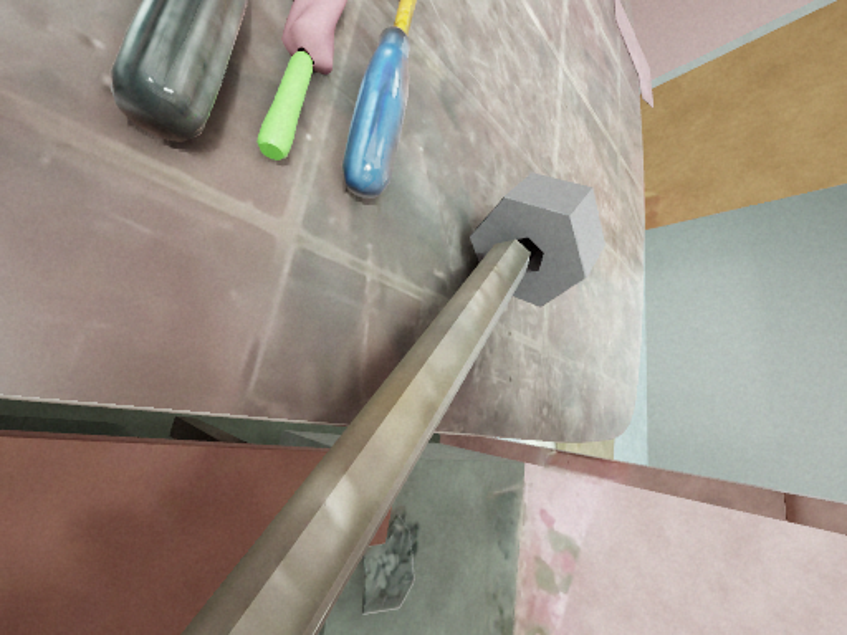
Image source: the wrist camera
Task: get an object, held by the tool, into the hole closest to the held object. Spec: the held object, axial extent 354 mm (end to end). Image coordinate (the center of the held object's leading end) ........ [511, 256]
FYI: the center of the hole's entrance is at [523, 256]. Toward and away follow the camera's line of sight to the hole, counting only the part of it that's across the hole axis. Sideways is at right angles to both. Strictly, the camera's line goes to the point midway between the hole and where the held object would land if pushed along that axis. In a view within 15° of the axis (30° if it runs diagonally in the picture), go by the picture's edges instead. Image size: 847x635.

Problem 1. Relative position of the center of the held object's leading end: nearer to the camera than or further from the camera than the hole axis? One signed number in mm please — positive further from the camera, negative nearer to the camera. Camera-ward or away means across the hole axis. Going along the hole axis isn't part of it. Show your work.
Leading end at [511, 256], hole at [523, 256]
Gap along the axis ≈ 7.6 mm
Pushed straight in, it lands at [517, 249]
Its miss has a component of 1.1 px nearer to the camera
Scale that way ≈ 1.56 px/mm
Offset = 1.1 / 1.56 = 0.7 mm
=> -0.7
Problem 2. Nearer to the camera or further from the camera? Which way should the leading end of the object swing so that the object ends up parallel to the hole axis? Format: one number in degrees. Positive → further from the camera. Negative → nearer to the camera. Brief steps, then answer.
Leading end at [511, 256]
50 mm back along its center line: [479, 303]
If it were straight, that would be at [466, 306]
The difference has a component of 10.1 px nearer to the camera
At about 1.58 px/mm, that's 10.1 / 1.58 = 6.4 mm
Its tail end leans asin(6.4 / 50) = 7° that way, so its leading end points further from the camera
=> -7
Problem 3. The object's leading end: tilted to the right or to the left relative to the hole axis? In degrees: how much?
left, 4°
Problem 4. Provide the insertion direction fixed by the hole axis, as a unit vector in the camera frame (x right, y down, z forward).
[0.56, -0.56, 0.61]
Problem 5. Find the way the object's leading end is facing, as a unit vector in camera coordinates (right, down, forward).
[0.46, -0.54, 0.71]
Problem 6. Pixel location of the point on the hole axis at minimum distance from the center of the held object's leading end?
[518, 262]
